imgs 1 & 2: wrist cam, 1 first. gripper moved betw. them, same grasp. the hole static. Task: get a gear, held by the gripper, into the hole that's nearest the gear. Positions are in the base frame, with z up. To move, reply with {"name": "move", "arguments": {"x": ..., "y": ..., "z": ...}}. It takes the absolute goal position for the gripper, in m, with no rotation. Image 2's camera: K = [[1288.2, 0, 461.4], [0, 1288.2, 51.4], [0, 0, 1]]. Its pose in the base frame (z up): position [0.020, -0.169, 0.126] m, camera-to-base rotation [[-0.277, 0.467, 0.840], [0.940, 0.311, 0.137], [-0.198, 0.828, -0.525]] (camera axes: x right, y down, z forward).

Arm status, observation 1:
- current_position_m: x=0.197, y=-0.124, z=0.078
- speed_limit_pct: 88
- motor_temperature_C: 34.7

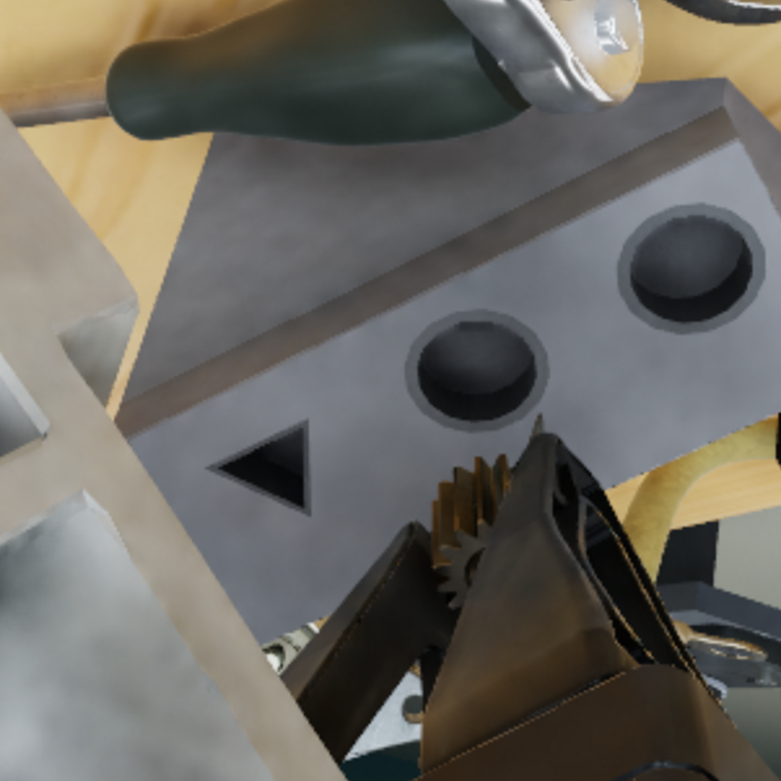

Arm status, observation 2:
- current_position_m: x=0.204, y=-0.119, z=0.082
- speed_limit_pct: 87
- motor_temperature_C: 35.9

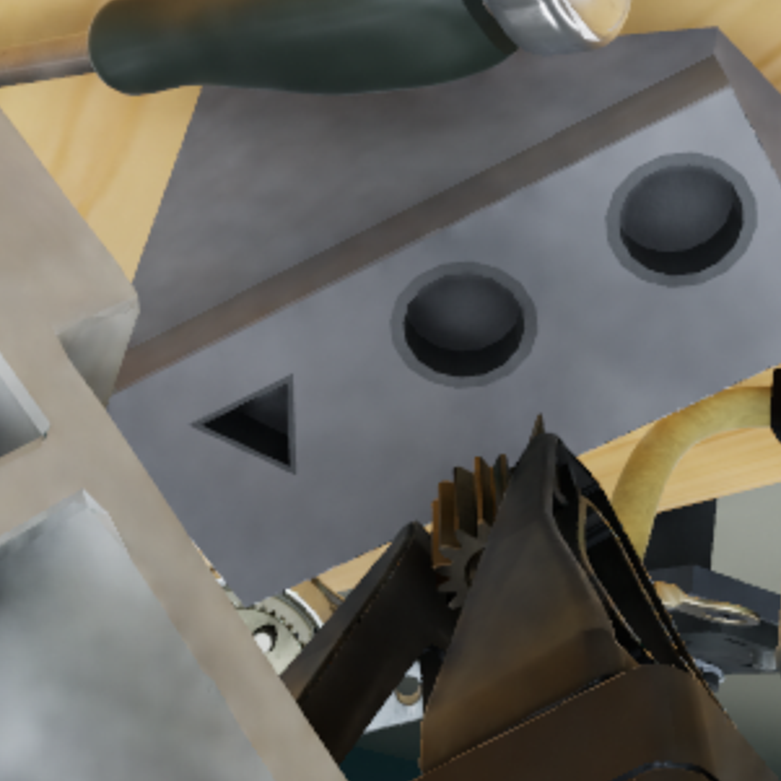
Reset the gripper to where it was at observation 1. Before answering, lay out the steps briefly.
Now at x=0.204, y=-0.119, z=0.082
Move by x=-0.007, y=-0.005, z=-0.004
x: 0.204 - 0.007 = 0.197
y: -0.119 - 0.005 = -0.124
z: 0.082 - 0.004 = 0.078
So: {"name": "move", "arguments": {"x": 0.197, "y": -0.124, "z": 0.078}}

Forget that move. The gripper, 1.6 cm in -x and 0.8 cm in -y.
{"name": "move", "arguments": {"x": 0.188, "y": -0.127, "z": 0.082}}
